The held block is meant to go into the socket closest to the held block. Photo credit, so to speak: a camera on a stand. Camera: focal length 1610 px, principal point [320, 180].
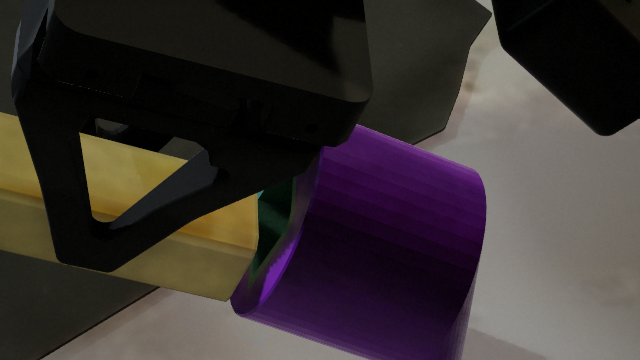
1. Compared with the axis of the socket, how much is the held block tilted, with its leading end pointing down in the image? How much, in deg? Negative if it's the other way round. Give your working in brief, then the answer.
Leading end at [243, 236]
50 mm back along its center line: [56, 190]
If it were straight, that would be at [60, 172]
The difference has a component of 18.7 px down in the image
At about 4.02 px/mm, that's 18.7 / 4.02 = 4.7 mm
Its tail end leans asin(4.7 / 50) = 5° that way, so its leading end points up in the image
So: -5
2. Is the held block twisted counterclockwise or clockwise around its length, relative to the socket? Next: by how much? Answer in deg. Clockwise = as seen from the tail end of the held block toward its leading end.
1° counterclockwise
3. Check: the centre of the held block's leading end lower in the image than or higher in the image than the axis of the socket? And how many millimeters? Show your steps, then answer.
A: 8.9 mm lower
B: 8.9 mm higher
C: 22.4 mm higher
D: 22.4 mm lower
Leading end at [243, 236], socket at [273, 210]
Gap along the axis ≈ 4.3 mm
Pushed straight in, it lands at [258, 242]
Its miss has a component of 34.5 px down in the image
Scale that way ≈ 3.87 px/mm
Offset = 34.5 / 3.87 = 8.9 mm
So: A
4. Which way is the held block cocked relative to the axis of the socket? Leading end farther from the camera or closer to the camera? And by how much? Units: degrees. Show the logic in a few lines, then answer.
If it were straight, the held block would be seen about 75° from end-on
It's seen about 74° from end-on
Its tail end leans 75 - 74 = 1° closer to the camera, so its leading end points farther from the camera
So: 1° farther
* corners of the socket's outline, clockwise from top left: [294, 144], [290, 222], [251, 277], [257, 199]
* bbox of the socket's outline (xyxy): [251, 144, 294, 277]
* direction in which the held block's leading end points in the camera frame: [0.92, 0.24, 0.32]
